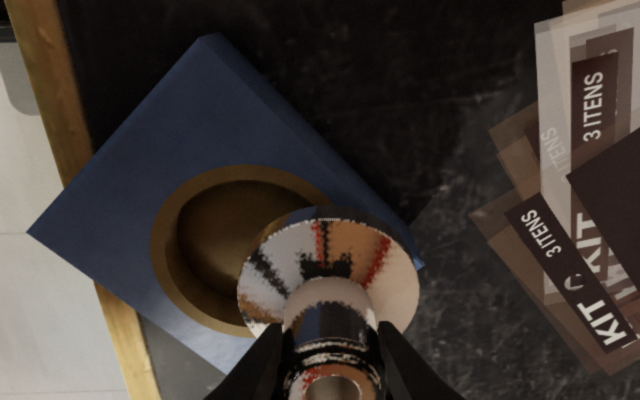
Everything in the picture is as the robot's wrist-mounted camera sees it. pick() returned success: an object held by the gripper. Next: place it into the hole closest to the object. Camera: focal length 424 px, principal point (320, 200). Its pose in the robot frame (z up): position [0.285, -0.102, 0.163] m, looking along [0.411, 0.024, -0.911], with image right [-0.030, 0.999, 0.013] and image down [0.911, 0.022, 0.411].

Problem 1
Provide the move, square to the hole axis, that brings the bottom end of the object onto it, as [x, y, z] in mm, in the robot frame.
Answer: [3.1, -26.8, 0.0]
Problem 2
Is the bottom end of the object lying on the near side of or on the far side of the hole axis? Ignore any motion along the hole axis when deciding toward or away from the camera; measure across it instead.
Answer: Near side
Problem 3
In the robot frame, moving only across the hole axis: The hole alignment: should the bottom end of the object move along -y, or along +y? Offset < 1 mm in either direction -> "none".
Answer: -y
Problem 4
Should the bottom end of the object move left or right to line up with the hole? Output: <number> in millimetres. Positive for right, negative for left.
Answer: -26.4
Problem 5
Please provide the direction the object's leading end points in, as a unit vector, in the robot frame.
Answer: [-0.03, 0.01, -1.00]
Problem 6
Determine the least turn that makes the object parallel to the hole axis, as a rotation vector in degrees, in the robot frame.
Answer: [0, -2, 0]
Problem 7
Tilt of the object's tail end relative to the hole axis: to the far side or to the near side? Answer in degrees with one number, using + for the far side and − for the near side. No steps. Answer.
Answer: 2
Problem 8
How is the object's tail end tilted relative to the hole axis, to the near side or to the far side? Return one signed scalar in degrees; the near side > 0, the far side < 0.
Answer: -2
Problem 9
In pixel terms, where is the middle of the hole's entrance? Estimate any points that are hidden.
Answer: (252, 259)
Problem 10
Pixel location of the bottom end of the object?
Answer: (327, 282)
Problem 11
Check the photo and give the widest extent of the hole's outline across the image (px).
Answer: 174 px
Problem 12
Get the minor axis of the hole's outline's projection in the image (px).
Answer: 146 px
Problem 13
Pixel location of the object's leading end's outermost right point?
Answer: (413, 290)
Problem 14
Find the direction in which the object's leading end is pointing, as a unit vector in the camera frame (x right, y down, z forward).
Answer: [-0.01, -0.44, 0.90]
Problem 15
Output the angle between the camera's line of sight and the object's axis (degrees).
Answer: 37°
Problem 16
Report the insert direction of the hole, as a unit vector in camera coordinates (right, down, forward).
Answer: [-0.01, -0.41, 0.91]
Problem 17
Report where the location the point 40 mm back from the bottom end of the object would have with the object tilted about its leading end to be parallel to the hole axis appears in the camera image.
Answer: (332, 381)
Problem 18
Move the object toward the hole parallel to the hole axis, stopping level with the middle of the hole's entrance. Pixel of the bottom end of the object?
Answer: (326, 254)
